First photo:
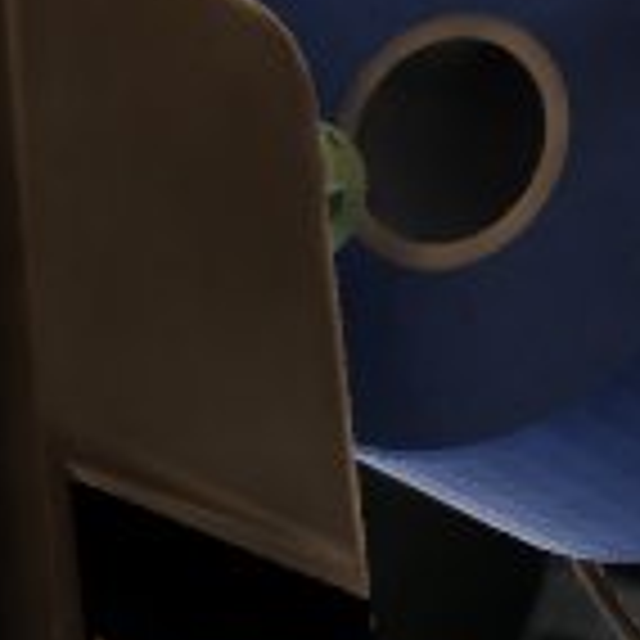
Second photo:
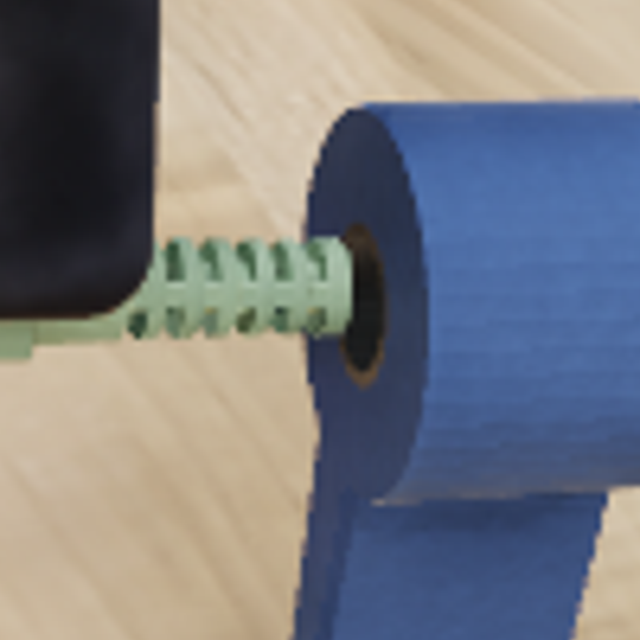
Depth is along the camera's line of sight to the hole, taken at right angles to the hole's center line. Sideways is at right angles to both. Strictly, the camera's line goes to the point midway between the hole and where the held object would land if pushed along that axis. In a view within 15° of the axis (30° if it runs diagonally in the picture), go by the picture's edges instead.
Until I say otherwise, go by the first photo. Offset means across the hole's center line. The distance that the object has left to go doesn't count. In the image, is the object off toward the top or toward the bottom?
Bottom
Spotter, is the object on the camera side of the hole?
No
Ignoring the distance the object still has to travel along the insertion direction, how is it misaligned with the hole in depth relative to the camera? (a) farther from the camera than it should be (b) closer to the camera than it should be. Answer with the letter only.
a
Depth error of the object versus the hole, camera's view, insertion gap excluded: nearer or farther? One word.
farther
